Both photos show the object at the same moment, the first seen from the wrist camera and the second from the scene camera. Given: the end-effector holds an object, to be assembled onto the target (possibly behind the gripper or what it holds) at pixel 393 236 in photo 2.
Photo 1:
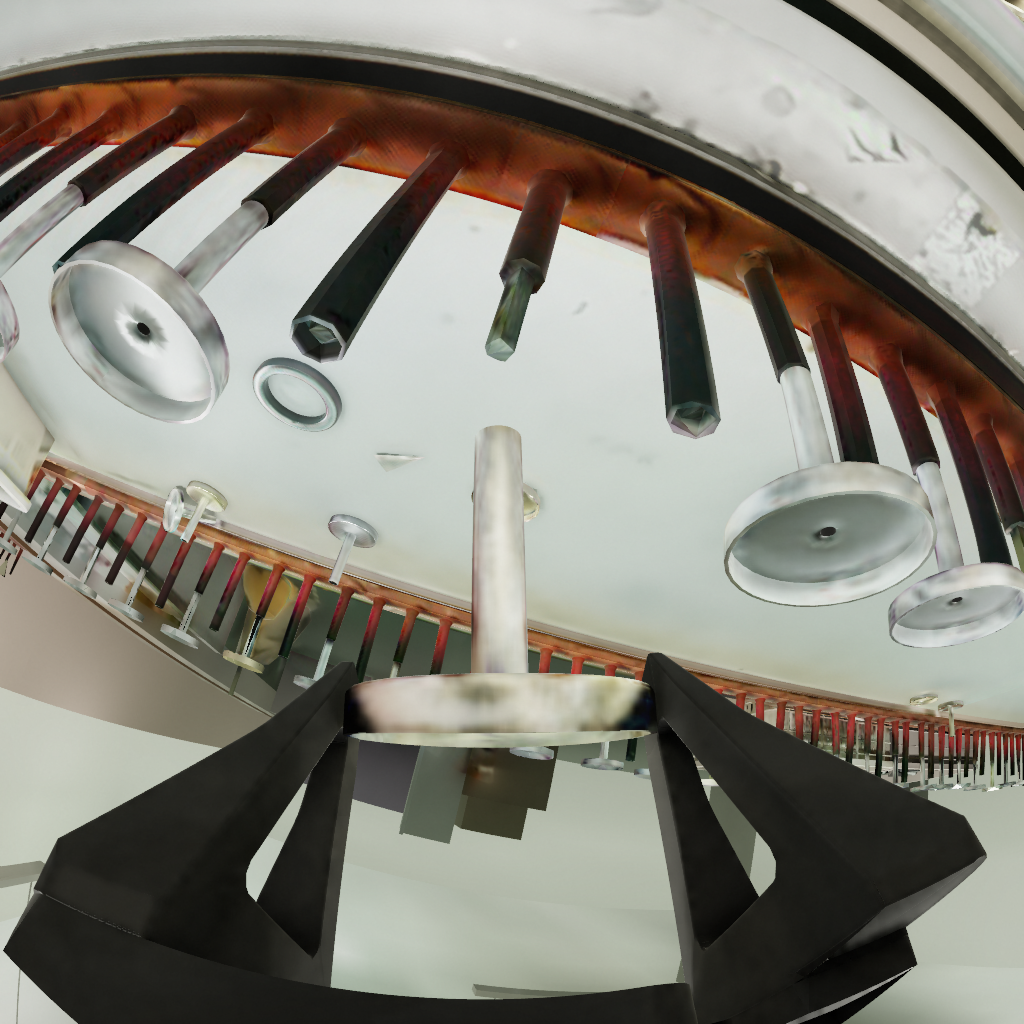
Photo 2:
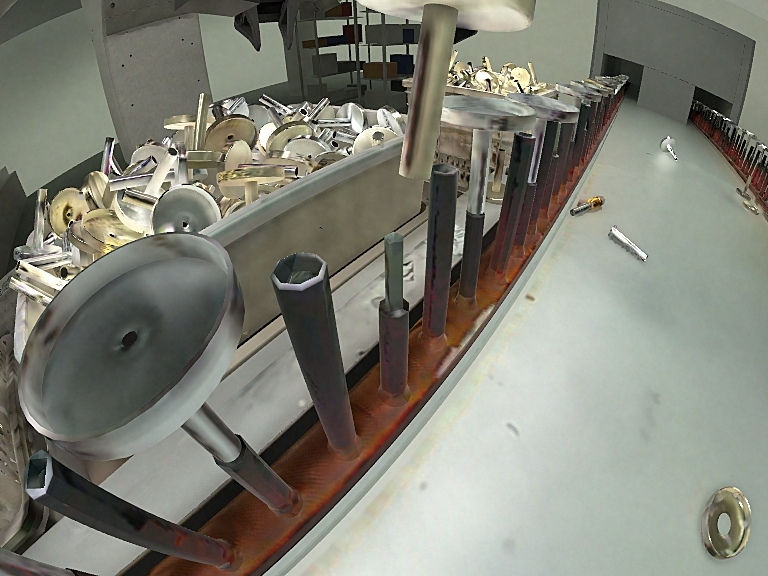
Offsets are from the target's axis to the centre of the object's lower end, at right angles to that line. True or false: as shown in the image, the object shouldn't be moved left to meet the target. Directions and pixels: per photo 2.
False
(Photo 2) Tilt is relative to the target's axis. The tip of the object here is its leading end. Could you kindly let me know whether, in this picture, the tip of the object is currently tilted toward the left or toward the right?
The tip is tilted toward the left.
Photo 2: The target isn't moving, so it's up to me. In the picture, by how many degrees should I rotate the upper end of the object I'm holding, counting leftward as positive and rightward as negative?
8°
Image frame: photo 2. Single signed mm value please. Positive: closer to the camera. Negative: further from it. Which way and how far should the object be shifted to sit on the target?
3
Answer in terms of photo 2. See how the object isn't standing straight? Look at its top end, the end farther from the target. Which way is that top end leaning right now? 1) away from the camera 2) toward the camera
1
